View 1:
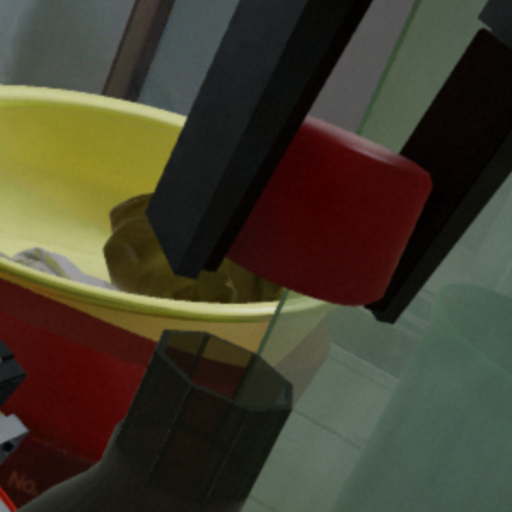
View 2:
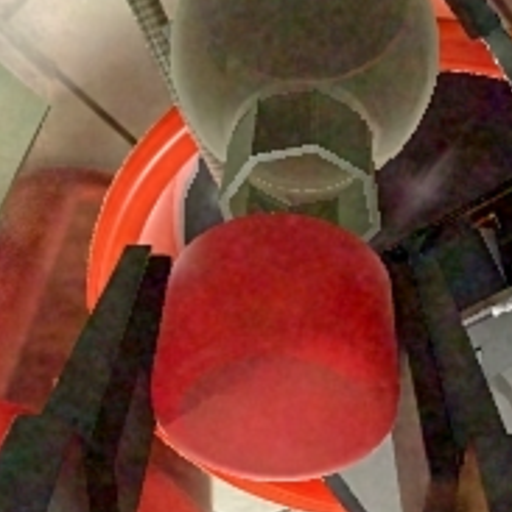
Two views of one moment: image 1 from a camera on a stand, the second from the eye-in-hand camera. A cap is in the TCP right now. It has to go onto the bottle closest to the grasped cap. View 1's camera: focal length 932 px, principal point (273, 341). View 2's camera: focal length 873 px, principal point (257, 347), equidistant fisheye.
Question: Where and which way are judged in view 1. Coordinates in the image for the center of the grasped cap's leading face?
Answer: (288, 268)

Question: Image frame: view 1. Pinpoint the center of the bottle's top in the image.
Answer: (227, 367)

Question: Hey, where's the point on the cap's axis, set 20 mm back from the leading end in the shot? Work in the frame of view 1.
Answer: (336, 151)

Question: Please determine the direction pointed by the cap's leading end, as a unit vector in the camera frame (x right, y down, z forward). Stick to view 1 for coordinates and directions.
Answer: [-0.37, 0.88, 0.28]

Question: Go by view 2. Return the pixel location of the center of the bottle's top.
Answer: (300, 214)

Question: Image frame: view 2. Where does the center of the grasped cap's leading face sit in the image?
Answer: (279, 291)

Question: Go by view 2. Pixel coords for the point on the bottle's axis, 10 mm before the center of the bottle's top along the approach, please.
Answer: (299, 251)

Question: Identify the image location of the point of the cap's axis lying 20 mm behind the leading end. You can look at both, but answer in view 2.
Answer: (275, 401)

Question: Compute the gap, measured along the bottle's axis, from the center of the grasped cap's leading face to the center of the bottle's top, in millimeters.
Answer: 19.5 mm

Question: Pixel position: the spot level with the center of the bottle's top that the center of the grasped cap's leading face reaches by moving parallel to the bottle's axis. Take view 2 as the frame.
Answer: (283, 215)

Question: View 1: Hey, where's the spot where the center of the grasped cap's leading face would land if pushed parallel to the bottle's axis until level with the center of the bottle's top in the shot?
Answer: (239, 369)

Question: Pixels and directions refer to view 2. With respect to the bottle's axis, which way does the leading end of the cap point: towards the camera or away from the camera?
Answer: towards

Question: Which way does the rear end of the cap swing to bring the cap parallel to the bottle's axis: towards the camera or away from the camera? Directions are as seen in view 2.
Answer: towards

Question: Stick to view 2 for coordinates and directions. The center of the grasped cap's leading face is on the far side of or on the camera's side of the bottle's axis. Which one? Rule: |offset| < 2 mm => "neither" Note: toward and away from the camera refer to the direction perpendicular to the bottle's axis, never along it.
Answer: neither
